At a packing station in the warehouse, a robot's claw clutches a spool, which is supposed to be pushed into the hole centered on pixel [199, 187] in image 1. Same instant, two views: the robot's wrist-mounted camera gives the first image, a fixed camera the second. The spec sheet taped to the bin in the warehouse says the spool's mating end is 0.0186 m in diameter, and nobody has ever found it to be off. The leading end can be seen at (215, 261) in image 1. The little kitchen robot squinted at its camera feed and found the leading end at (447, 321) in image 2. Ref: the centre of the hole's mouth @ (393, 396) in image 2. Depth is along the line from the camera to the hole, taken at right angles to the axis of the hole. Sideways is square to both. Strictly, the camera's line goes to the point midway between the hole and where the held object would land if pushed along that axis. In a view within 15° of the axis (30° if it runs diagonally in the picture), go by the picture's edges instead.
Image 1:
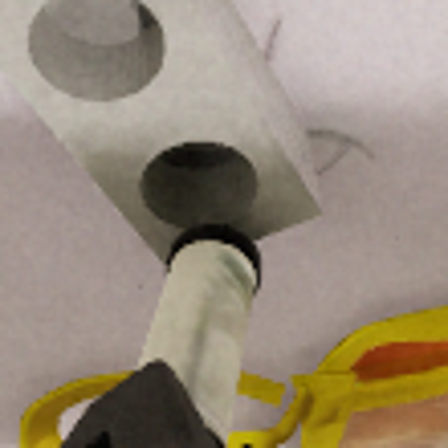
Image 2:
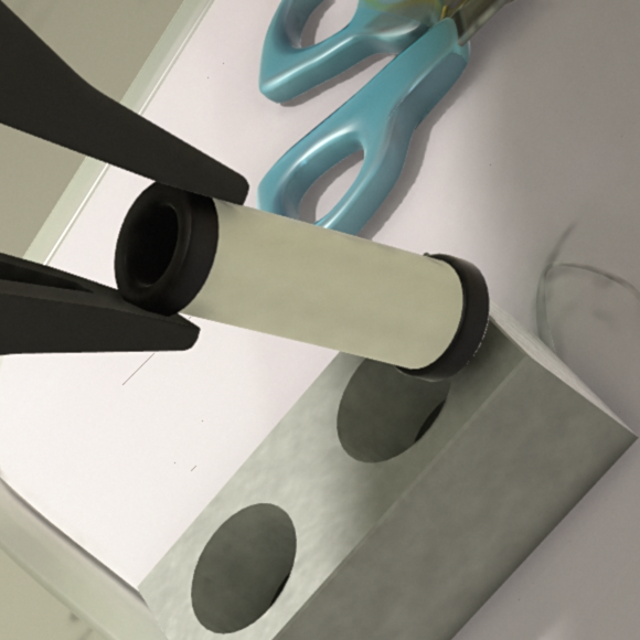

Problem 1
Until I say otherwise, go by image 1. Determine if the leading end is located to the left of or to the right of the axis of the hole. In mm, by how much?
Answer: Right, 2.3 mm
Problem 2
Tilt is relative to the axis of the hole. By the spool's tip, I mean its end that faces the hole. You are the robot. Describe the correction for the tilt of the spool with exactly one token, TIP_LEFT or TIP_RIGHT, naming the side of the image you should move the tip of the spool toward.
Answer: TIP_LEFT
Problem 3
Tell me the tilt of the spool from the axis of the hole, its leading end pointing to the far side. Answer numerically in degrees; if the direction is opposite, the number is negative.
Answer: 11
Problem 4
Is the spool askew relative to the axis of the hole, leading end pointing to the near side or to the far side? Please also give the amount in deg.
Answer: Far side, 11°
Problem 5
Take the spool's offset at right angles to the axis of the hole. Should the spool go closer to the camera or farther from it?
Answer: Closer
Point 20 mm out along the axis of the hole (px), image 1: (203, 266)
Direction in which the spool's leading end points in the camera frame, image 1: [0.12, -0.48, 0.87]
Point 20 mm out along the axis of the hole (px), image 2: (307, 337)
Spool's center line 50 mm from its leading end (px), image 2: (178, 240)
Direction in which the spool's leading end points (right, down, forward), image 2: [0.83, 0.16, 0.54]
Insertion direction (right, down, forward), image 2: [0.72, 0.39, 0.57]
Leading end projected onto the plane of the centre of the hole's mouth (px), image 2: (469, 337)
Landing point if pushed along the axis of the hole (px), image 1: (214, 241)
